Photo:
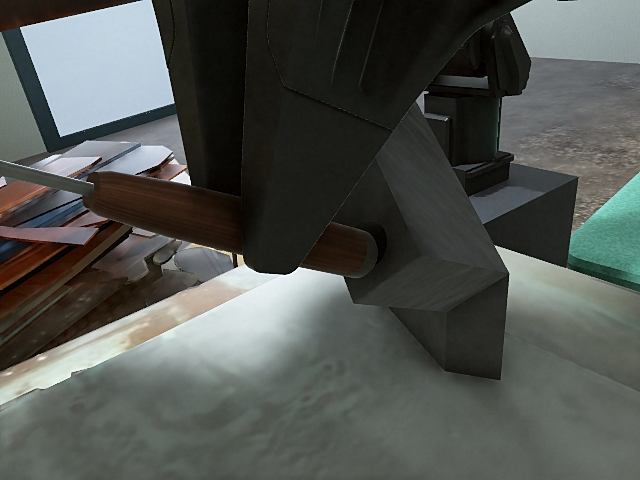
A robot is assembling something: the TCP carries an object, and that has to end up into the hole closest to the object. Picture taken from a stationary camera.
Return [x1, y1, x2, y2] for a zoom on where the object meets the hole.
[310, 200, 430, 320]
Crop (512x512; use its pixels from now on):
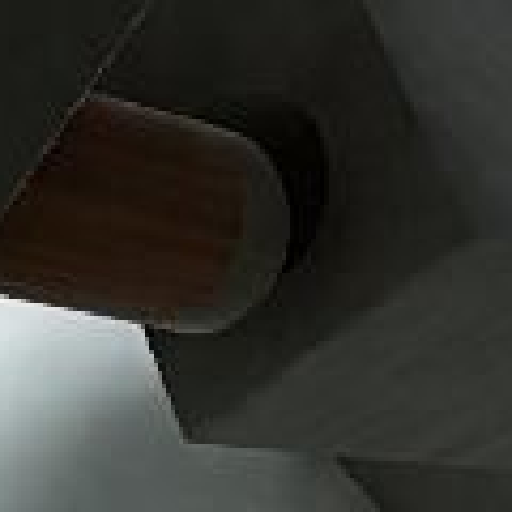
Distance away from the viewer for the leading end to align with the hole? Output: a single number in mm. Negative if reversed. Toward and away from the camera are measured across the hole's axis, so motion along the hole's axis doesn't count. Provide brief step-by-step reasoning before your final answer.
Leading end at (224, 236), hole at (244, 188)
Gap along the axis ≈ 4.3 mm
Pushed straight in, it lands at (270, 244)
Its miss has a component of 36.0 px toward the viewer
Scale that way ≈ 12.72 px/mm
Offset = 36.0 / 12.72 = 2.8 mm
=> 2.8
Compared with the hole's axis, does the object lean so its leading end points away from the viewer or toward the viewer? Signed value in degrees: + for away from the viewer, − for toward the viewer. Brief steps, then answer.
If it were straight, the object would be seen about 41° from end-on
It's seen about 39° from end-on
Its back end leans 41 - 39 = 2° toward the viewer, so its leading end points away from the viewer
=> 2
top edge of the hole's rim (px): (265, 85)
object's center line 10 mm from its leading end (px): (113, 209)
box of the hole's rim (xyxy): [166, 85, 328, 292]
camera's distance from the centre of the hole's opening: 14.3 cm
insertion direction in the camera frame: [0.70, 0.14, 0.70]
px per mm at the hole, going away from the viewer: 12.5
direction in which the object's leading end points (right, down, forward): [0.67, 0.17, 0.72]
